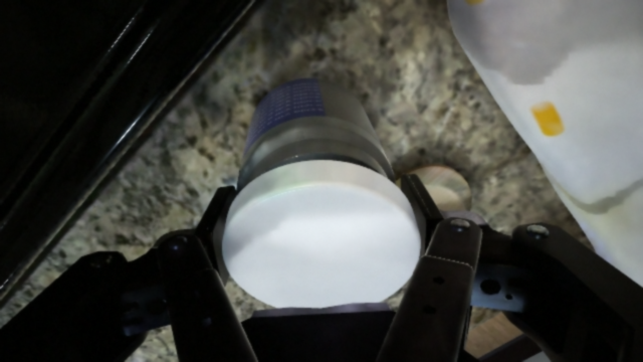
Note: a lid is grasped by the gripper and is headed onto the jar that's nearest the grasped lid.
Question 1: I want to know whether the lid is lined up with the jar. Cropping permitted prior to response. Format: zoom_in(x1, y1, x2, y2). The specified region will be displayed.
zoom_in(210, 50, 470, 310)
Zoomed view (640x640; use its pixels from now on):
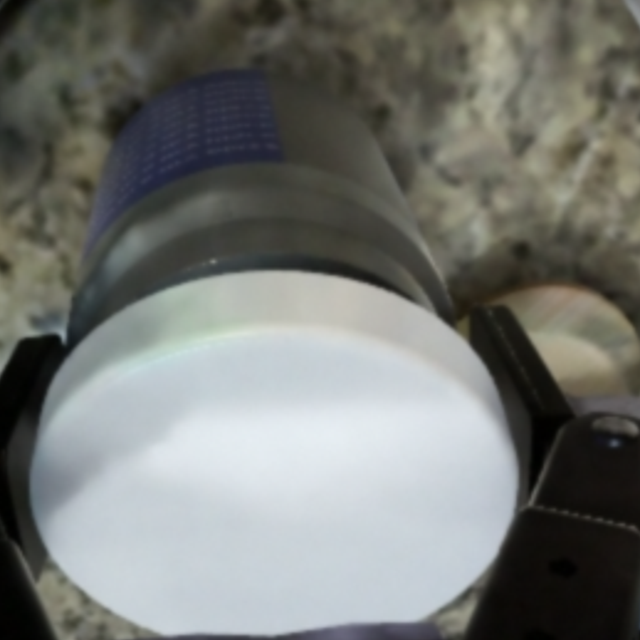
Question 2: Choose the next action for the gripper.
Tilt the lid's tail end 3 degrees right and 8 degrees closer to the camera, pivoting on its leading end. Then guide it straight on.
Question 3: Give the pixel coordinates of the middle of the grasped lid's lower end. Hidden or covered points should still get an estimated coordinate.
(273, 457)
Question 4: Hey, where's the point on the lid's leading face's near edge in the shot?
(254, 267)
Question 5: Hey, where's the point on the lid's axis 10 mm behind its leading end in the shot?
(274, 513)
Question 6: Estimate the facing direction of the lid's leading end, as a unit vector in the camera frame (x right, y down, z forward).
[-0.01, -0.63, 0.78]
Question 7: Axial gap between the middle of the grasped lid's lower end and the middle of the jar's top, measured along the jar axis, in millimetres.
5.6 mm
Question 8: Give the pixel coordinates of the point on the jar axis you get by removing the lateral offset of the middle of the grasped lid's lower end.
(272, 455)
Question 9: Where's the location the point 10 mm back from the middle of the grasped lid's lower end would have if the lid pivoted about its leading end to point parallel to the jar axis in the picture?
(277, 505)
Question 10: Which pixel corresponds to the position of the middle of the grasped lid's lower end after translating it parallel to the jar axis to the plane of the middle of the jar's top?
(271, 433)
